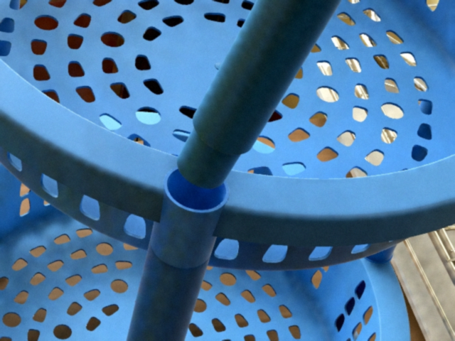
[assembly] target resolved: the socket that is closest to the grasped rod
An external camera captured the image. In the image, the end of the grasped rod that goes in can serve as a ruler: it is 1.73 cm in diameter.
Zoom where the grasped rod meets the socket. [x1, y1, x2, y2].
[90, 50, 300, 260]
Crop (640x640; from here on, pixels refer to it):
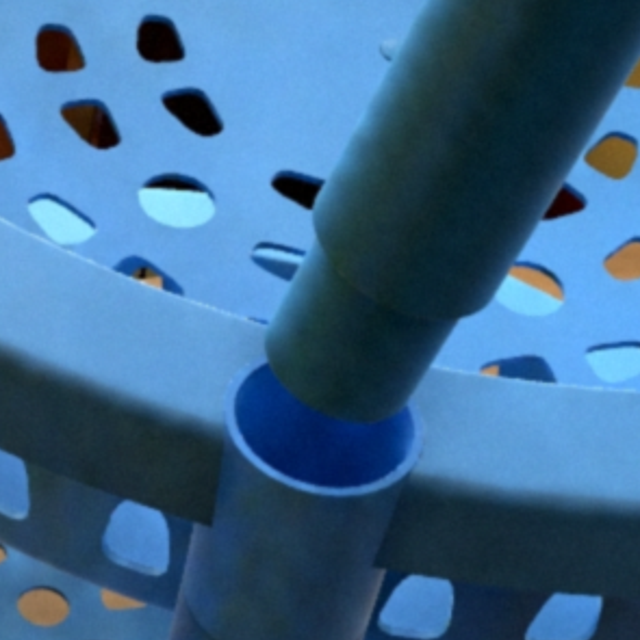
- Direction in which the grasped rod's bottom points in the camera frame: [-0.41, 0.68, 0.61]
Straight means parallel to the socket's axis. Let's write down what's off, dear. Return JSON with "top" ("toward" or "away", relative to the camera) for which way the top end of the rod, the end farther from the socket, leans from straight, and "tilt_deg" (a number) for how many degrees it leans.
{"top": "away", "tilt_deg": 6}
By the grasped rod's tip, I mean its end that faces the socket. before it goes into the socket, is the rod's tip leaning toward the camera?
yes
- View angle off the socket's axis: 45°
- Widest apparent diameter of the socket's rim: 179 px
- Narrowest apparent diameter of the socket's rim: 126 px
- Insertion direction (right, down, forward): [-0.20, 0.69, 0.70]
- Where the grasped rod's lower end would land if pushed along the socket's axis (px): (322,416)
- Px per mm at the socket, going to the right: 9.2
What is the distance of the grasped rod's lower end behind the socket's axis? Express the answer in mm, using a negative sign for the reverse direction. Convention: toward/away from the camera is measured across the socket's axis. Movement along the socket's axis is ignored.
0
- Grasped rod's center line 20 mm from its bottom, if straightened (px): (371,234)
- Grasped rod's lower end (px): (335,367)
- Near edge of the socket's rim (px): (307,482)
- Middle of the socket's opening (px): (324,419)
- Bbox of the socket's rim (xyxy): [237, 355, 411, 486]
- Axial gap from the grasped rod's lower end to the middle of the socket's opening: 8 mm
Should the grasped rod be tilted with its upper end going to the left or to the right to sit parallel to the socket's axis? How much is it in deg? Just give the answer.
12° left
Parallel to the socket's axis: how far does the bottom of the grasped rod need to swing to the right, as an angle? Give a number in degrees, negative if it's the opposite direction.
12
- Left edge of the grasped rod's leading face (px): (262,334)
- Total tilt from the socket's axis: 13°
